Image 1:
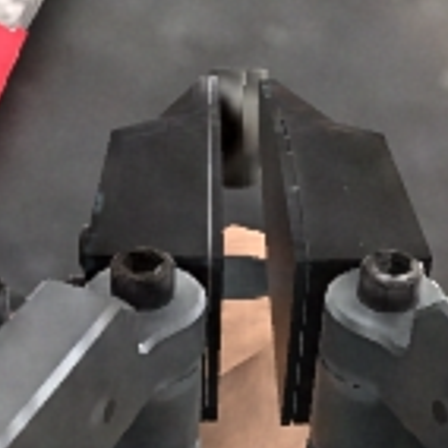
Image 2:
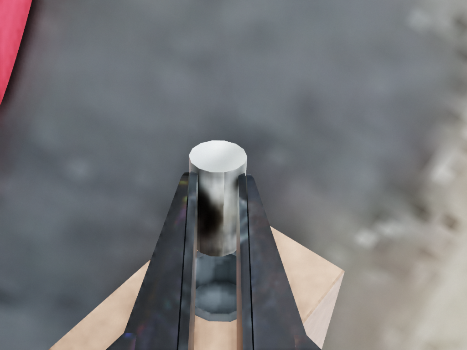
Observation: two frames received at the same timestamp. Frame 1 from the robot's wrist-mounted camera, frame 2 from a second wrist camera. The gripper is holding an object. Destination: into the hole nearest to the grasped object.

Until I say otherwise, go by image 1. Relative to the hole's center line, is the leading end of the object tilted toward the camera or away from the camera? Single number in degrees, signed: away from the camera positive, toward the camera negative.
-9
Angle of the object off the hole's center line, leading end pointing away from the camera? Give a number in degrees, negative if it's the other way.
-9
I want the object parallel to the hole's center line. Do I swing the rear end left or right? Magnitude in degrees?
0°
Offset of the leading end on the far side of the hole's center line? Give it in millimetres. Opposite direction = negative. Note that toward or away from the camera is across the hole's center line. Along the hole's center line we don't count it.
-2.6
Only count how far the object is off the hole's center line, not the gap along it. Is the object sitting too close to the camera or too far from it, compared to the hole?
Too close
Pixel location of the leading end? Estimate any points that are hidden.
x=235, y=183
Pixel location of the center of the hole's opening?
x=237, y=276
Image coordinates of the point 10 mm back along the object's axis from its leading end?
x=236, y=119
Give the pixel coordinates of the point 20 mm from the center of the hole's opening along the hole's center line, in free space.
x=240, y=159
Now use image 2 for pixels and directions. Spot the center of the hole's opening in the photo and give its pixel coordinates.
x=220, y=281
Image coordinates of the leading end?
x=217, y=238
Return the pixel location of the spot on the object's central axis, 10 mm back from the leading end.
x=217, y=194
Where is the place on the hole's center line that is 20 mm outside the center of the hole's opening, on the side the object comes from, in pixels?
x=221, y=216
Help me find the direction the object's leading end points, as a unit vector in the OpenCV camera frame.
[-0.03, 0.81, 0.59]
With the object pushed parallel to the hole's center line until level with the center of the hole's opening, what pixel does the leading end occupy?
x=216, y=292
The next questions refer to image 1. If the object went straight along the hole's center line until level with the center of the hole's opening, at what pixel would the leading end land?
x=232, y=282
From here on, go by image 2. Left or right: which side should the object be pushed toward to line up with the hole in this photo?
right
